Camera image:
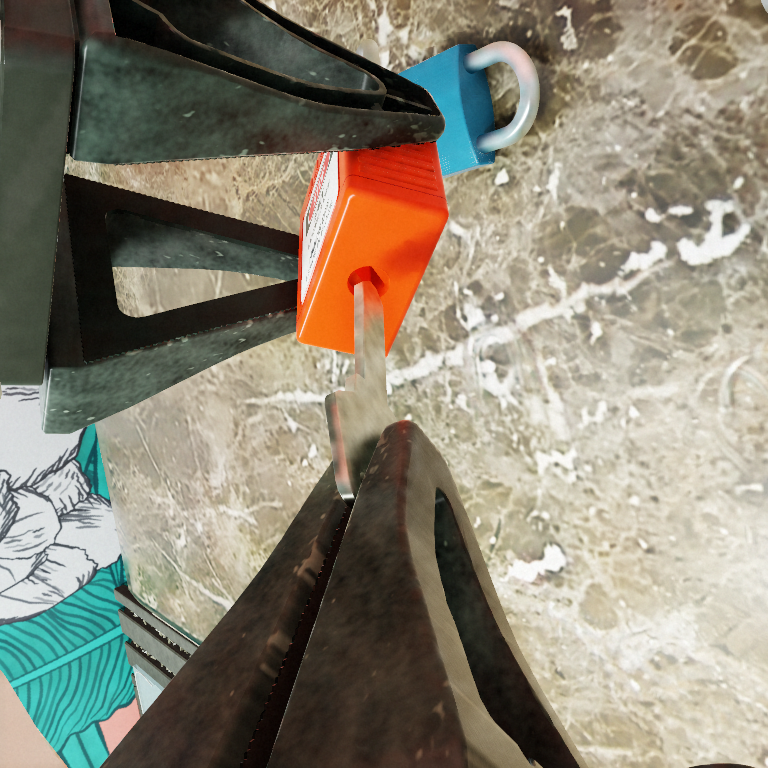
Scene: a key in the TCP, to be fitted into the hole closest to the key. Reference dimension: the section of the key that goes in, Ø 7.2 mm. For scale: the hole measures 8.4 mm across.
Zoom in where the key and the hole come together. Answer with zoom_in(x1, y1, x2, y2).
zoom_in(250, 190, 440, 380)
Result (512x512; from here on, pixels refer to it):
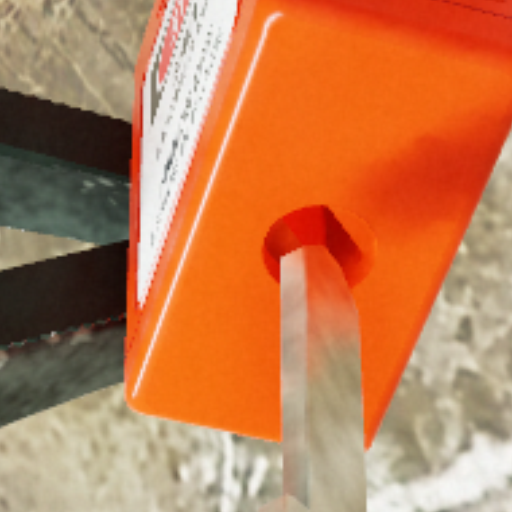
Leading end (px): x=319, y=261
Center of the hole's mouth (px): x=319, y=251
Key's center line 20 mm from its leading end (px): x=323, y=454
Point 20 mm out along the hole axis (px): x=331, y=438
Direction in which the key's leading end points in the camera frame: [-0.03, -0.70, 0.72]
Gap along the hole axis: 5 mm
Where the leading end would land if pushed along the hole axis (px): x=316, y=219
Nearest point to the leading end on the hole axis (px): x=322, y=293
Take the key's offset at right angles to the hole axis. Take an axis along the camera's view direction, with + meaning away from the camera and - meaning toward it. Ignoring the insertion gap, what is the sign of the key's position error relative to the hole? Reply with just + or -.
-
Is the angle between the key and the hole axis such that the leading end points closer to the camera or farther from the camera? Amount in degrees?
0 degrees
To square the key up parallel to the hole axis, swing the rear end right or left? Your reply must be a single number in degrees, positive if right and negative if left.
1
